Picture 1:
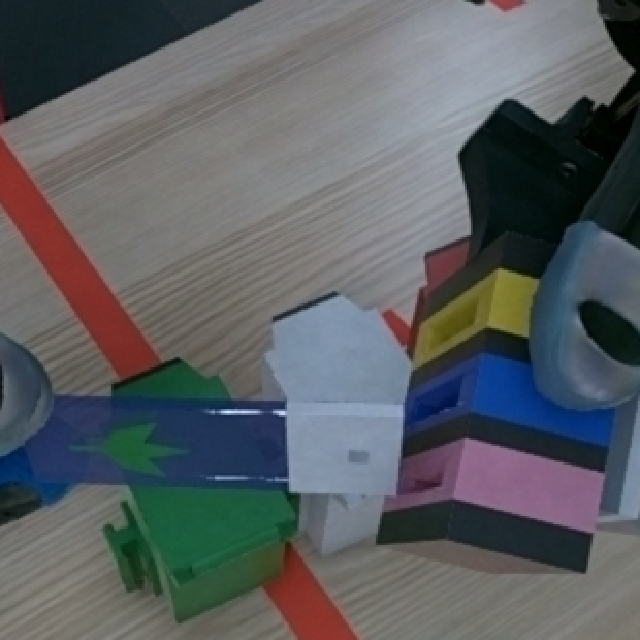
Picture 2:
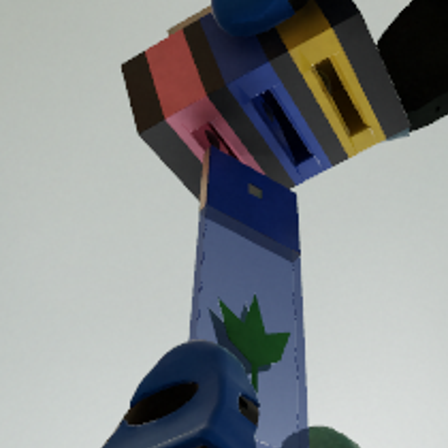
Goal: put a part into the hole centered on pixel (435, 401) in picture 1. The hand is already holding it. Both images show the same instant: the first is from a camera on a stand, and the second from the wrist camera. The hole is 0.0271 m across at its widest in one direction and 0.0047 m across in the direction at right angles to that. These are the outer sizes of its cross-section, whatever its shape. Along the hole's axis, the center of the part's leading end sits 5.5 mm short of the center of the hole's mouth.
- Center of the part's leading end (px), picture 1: [401, 451]
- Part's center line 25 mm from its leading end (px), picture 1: [273, 447]
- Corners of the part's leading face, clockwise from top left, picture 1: [405, 402], [405, 416], [398, 496], [398, 483]
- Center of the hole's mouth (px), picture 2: [283, 129]
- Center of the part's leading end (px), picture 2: [251, 173]
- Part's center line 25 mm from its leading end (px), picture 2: [251, 243]
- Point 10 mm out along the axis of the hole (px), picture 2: [296, 157]
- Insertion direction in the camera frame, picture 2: [-0.22, -0.77, 0.60]
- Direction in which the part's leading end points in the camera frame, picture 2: [0.06, -0.68, 0.73]
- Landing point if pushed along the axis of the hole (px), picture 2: [245, 158]
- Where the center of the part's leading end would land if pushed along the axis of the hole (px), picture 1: [427, 458]
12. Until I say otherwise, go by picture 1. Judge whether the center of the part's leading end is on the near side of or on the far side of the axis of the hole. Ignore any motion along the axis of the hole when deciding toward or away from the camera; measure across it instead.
Near side
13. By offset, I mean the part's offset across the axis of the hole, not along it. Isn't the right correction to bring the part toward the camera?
No
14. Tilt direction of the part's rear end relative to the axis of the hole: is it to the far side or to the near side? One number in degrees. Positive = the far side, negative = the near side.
13
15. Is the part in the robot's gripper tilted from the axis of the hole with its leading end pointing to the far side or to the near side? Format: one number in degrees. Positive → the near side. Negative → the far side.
13
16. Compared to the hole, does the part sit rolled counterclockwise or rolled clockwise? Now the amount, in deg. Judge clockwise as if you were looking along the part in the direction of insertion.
29° counterclockwise
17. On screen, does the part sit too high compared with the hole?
No
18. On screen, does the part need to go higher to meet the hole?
Yes
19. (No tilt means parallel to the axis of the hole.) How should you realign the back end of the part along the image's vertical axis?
Tilt it up
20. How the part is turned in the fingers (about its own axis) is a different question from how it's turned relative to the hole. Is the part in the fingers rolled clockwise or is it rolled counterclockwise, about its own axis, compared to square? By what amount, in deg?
14° counterclockwise
